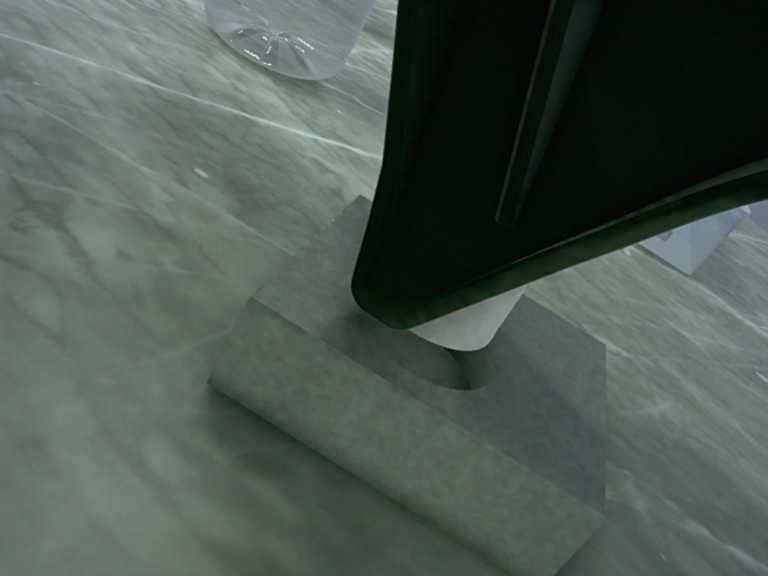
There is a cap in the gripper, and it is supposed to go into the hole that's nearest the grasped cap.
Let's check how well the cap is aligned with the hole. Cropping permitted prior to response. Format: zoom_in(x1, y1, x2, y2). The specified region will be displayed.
zoom_in(310, 140, 560, 390)
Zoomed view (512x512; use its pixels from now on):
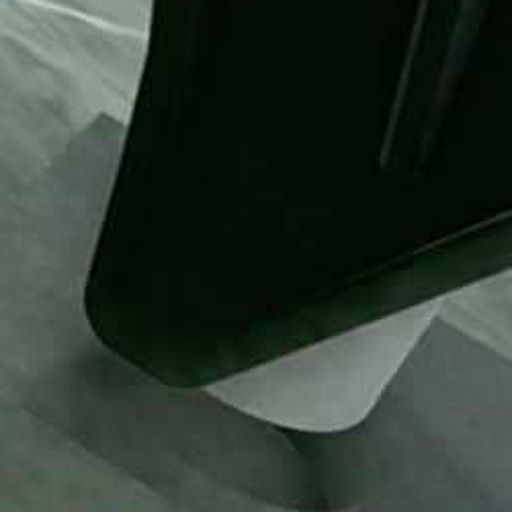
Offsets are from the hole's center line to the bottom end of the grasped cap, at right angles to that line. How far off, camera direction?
7.6 mm too far from the camera.
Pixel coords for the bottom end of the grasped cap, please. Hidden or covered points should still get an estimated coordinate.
(244, 327)
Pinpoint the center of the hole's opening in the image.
(238, 394)
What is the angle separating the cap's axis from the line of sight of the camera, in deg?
63
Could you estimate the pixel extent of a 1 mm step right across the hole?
10.4
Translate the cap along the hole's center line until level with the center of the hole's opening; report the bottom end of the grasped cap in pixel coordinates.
(231, 347)
